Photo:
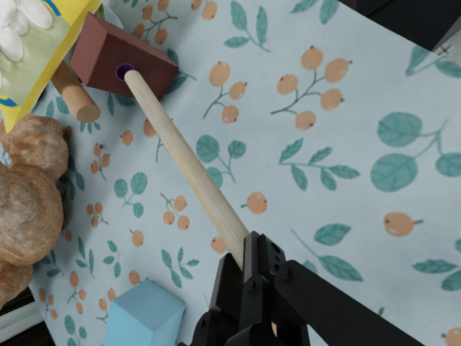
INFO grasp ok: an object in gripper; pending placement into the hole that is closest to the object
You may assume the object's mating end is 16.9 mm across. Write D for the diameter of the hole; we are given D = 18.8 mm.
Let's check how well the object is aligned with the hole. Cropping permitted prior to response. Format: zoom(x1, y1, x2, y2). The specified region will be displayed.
zoom(70, 40, 170, 140)
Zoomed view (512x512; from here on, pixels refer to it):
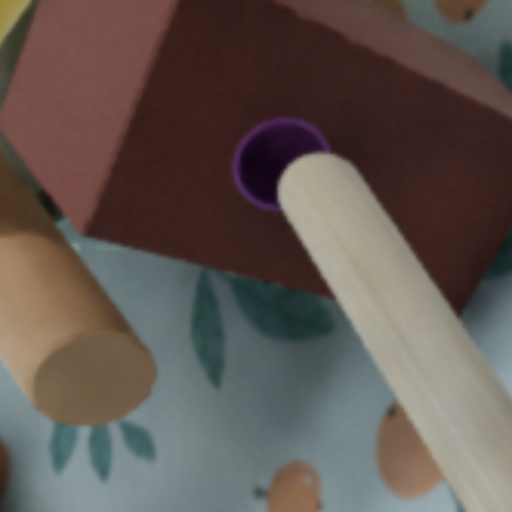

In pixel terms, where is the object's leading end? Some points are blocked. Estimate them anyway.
[321, 191]

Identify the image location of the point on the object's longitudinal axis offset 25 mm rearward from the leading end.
[364, 258]

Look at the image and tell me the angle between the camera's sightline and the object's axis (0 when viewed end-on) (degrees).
32.3°

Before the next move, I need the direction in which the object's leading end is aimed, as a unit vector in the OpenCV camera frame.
[-0.54, -0.72, 0.44]

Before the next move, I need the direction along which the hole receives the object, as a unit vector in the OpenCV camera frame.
[-0.64, -0.71, 0.29]

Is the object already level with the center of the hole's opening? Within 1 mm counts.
no

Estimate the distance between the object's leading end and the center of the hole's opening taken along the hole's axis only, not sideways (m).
0.0191 m

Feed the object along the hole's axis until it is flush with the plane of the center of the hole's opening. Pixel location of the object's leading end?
[274, 137]

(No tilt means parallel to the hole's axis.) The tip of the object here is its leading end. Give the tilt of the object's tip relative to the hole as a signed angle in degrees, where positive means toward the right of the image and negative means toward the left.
+5.0°

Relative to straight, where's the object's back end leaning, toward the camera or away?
It's leaning toward the camera.

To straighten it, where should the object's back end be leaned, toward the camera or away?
It should be leaned away from the camera.

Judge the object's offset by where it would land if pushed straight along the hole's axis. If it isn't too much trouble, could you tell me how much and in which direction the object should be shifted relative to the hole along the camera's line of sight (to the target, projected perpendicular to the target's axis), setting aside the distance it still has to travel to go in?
6.2 mm away from the camera

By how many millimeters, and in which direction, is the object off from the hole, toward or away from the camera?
6.2 mm toward the camera
